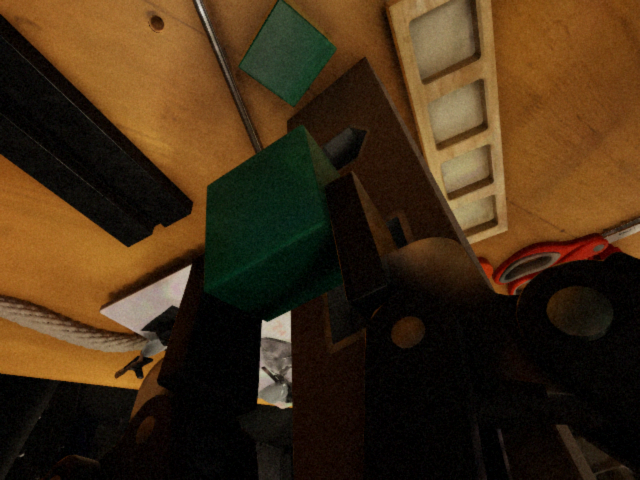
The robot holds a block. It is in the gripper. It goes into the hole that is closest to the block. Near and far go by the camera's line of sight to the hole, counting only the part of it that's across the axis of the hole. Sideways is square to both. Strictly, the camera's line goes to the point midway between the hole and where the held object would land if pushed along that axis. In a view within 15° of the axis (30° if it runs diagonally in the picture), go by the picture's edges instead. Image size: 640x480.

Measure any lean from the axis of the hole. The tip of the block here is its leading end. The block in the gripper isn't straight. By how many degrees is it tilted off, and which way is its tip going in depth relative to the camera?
12.5°, tip away from the camera
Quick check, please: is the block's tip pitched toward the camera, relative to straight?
No
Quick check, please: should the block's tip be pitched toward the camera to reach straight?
Yes
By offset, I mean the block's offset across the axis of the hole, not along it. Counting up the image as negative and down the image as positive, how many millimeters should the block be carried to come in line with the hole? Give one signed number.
-4.6 mm
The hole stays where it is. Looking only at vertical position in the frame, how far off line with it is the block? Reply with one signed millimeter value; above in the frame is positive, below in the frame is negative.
-4.6 mm
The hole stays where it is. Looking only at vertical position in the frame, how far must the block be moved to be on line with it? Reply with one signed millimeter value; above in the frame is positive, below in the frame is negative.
+4.6 mm
